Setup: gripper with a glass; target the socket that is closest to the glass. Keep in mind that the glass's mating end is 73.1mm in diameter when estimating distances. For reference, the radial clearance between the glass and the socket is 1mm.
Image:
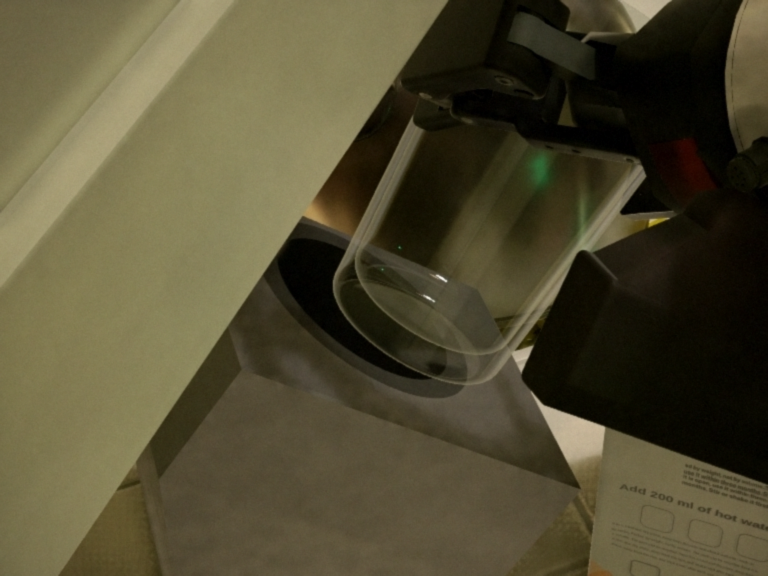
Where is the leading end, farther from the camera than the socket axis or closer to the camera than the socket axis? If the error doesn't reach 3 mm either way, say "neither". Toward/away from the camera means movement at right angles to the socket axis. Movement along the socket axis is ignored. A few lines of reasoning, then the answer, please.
Leading end at (412, 330), socket at (363, 307)
Gap along the axis ≈ 6.6 mm
Pushed straight in, it lands at (401, 343)
Its miss has a component of 4.7 px closer to the camera
Scale that way ≈ 1.1 px/mm
Offset = 4.7 / 1.1 = 4.3 mm
Answer: closer

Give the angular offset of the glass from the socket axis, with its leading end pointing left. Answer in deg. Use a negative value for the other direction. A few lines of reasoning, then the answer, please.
Leading end at (412, 330)
50 mm back along its center line: (480, 218)
If it were straight, that would be at (493, 227)
The difference has a component of 16.1 px left
At about 2.85 px/mm, that's 16.1 / 2.85 = 5.6 mm
Its tail end leans asin(5.6 / 50) = 6° that way, so its leading end points right
Answer: -6

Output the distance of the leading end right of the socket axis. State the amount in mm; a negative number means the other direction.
19.2

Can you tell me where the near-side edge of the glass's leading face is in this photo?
(390, 360)

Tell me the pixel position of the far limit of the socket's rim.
(388, 277)

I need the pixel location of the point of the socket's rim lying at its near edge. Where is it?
(335, 340)

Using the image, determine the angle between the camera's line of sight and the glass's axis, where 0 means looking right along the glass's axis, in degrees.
67°

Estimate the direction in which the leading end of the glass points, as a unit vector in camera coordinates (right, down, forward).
[-0.47, 0.79, 0.38]

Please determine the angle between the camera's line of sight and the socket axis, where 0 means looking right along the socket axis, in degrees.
66°

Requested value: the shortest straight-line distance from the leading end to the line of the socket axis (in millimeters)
19.6 mm
